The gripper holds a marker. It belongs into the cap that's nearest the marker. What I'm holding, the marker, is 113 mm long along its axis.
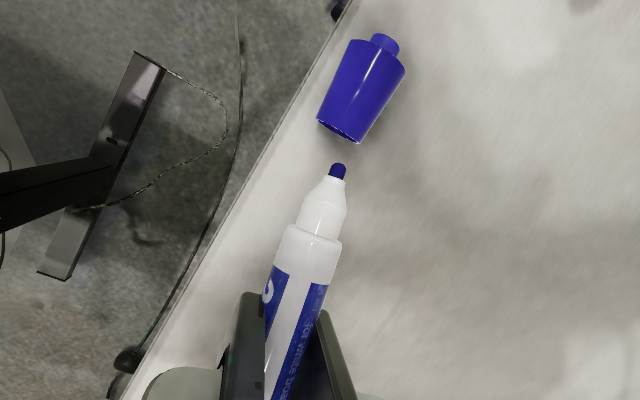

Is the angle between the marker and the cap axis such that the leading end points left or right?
left
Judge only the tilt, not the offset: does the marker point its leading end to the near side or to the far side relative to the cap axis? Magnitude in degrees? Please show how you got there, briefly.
If it were straight, the marker would be seen about 90° from end-on
It's seen about 78° from end-on
Its tail end leans 90 - 78 = 12° to the near side, so its leading end points to the far side
=> far side, 12°
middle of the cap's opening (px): (337, 131)
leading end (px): (340, 163)
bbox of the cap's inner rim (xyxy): [317, 120, 356, 142]
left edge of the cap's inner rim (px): (317, 120)
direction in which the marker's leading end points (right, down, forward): [0.34, -0.94, 0.07]
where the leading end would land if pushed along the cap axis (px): (353, 140)
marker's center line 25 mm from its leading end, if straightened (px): (300, 235)
